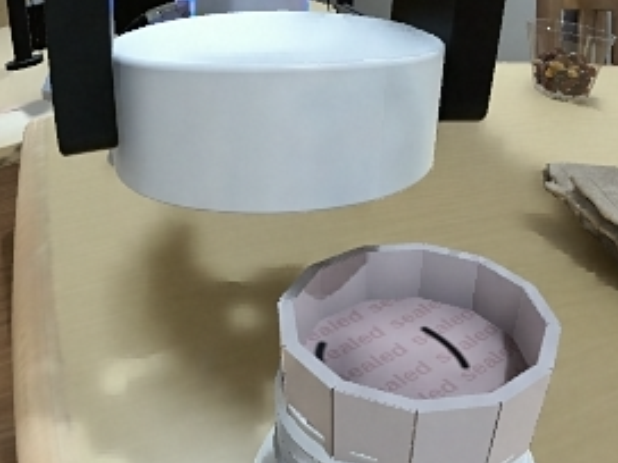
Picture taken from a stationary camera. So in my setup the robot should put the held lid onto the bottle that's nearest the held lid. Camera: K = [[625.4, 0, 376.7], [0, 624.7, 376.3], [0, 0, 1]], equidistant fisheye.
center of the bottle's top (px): (421, 310)
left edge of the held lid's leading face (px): (123, 149)
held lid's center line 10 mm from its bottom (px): (274, 79)
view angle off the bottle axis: 55.4°
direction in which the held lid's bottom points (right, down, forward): [-0.07, 0.76, 0.65]
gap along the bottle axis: 16.9 mm
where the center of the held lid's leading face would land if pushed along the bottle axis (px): (277, 251)
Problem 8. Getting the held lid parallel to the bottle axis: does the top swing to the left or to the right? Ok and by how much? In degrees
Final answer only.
1.4° left
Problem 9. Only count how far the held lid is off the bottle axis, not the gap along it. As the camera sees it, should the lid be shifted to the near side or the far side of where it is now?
the near side
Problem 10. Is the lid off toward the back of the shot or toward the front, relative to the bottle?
Toward the back
